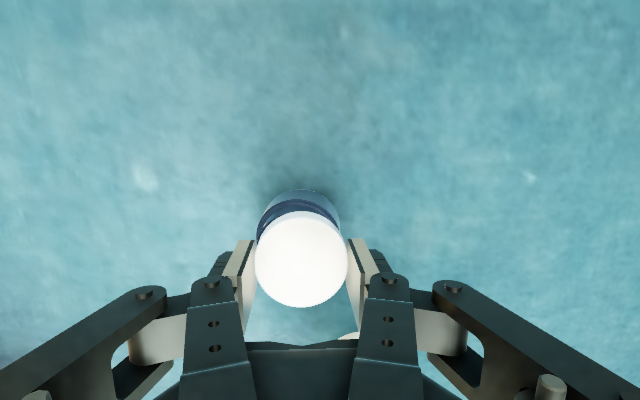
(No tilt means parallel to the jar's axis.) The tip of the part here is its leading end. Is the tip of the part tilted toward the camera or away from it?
away
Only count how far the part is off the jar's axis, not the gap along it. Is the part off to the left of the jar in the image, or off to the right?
It's off to the right.
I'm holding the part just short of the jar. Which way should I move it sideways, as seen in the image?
Left.
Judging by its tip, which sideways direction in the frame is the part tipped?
Left
